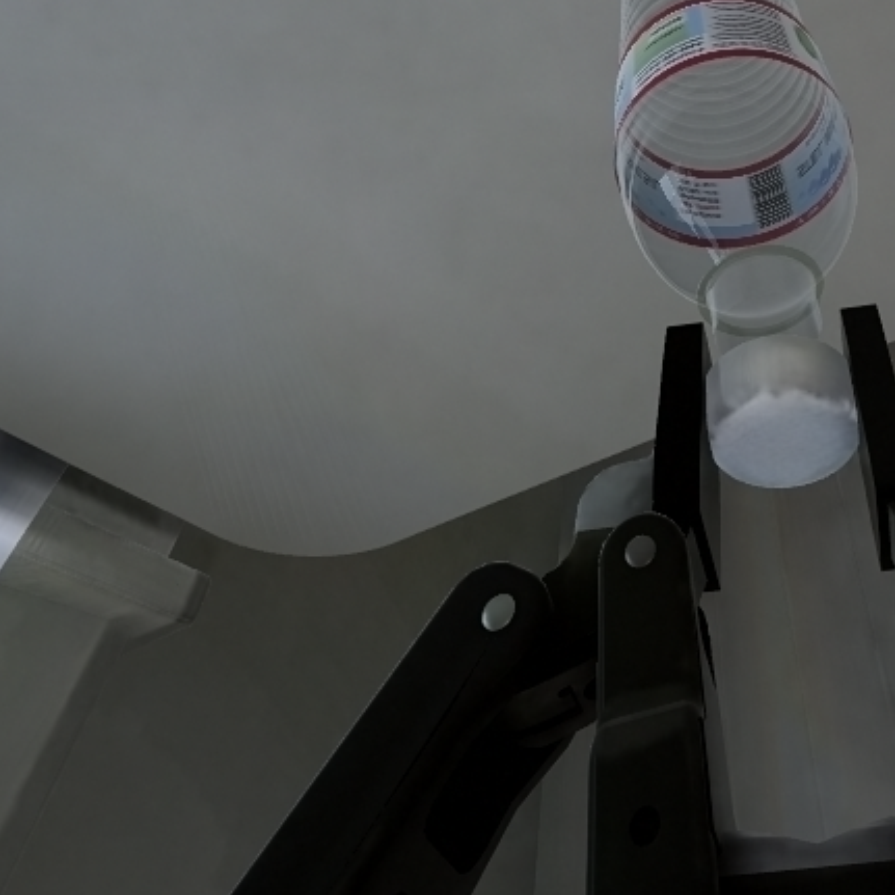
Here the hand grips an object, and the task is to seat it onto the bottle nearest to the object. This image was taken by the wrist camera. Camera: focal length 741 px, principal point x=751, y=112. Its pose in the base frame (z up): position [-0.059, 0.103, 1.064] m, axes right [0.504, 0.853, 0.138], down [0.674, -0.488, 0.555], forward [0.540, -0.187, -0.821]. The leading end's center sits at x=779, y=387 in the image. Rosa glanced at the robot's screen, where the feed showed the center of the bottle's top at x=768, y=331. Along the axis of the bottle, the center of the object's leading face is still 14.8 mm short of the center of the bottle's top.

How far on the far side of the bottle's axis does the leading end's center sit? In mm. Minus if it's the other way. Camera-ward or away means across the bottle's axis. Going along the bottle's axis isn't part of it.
-2.0
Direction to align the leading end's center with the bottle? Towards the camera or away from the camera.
Away
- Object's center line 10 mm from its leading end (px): x=784, y=434
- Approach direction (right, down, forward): [-0.14, -0.55, 0.82]
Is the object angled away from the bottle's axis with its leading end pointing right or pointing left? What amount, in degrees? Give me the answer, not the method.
4° right
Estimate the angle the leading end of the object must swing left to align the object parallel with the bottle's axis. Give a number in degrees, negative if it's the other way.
4
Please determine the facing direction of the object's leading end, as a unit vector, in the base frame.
[0.11, 0.03, -0.99]
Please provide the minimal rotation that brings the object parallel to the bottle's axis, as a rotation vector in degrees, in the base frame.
[-2, 6, 0]
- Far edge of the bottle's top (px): x=775, y=365
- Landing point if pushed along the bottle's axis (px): x=766, y=325
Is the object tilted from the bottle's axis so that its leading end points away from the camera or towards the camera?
Away
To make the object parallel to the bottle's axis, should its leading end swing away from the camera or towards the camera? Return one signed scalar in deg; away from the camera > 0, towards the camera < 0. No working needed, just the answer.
-5
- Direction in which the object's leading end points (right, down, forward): [-0.05, -0.49, 0.87]
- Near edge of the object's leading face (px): x=769, y=333
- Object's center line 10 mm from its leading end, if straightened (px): x=788, y=436
